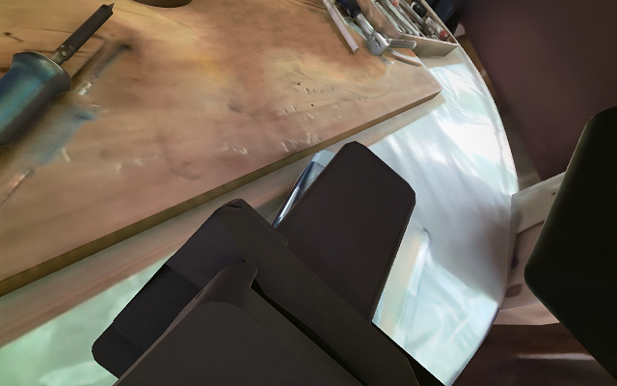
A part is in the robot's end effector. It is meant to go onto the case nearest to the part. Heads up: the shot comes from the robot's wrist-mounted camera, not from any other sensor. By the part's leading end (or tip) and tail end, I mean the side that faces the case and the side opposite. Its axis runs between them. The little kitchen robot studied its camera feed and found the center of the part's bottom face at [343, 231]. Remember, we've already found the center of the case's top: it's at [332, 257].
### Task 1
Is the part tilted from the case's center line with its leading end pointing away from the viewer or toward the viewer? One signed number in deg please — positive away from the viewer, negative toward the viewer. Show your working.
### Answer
If it were straight, the part would be seen about 37° from end-on
It's seen about 38° from end-on
Its tail end leans 38 - 37 = 1° away from the viewer, so its leading end points toward the viewer
So: -1

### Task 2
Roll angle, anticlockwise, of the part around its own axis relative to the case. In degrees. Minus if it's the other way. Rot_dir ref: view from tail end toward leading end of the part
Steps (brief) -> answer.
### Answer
Across its leading end, its midline runs from [300, 195] to [385, 267]
Matched to the case, that would run from [295, 204] to [388, 257]
So it's rolled about 13° clockwise
So: -13

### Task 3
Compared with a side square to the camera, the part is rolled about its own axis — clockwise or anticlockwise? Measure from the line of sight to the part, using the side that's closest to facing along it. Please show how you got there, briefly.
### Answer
Across its leading end, its midline runs from [300, 195] to [385, 267]
Square to the camera, that would run from [314, 185] to [375, 282]
So it's rolled about 22° anticlockwise
So: Anticlockwise

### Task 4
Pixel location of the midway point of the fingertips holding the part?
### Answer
[311, 281]

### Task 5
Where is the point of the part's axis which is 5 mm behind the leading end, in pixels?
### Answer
[347, 229]

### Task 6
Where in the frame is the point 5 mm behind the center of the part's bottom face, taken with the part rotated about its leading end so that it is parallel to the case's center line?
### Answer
[347, 229]

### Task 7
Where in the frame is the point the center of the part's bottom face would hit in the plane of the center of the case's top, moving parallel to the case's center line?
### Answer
[324, 242]
